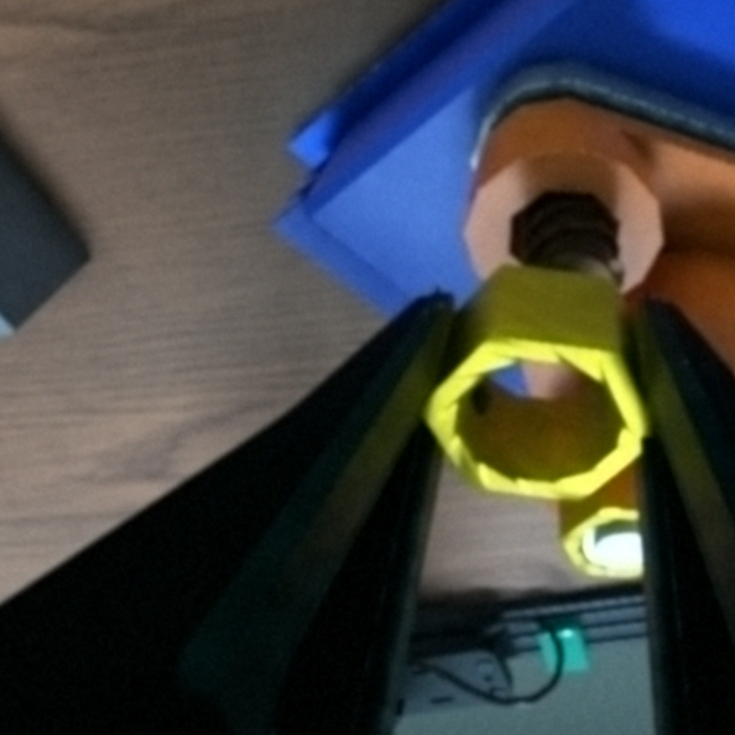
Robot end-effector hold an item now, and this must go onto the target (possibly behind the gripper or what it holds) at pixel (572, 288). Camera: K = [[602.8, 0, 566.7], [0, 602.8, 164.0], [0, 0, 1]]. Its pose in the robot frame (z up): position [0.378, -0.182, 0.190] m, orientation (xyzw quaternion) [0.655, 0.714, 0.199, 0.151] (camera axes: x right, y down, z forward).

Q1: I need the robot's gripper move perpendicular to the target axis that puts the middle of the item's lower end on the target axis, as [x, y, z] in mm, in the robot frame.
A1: [2.0, 5.7, 0.0]
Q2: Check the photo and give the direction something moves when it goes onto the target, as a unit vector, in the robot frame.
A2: [0.00, 0.00, -1.00]
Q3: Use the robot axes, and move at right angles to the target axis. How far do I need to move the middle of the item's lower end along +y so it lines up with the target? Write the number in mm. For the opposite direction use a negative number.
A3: 6
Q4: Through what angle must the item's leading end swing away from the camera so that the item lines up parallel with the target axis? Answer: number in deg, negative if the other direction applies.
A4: -4
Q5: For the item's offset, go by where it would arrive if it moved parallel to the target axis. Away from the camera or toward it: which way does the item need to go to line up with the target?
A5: away
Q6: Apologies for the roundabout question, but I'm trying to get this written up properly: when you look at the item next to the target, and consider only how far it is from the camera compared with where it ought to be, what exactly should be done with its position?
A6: Move it farther from the camera
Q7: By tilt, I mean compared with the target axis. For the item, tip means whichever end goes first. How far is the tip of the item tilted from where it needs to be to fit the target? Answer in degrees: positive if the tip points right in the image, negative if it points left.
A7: +3°
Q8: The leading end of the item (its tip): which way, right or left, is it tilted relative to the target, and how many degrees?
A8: Right, 3°
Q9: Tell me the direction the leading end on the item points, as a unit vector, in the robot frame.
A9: [0.06, 0.06, -1.00]
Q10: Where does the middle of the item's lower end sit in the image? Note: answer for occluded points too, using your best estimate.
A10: (544, 344)
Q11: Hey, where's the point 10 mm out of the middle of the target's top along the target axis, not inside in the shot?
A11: (575, 326)
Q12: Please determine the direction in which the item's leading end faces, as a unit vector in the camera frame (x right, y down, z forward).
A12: [0.01, -0.42, 0.91]
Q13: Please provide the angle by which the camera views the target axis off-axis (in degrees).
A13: 41
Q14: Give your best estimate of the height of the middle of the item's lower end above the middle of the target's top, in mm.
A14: 16
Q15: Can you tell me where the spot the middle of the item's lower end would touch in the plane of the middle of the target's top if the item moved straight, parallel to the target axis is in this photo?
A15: (543, 278)
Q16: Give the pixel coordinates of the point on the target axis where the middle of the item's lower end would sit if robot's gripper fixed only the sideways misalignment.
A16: (578, 354)
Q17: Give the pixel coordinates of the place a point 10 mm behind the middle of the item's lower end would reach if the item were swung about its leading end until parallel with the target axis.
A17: (545, 394)
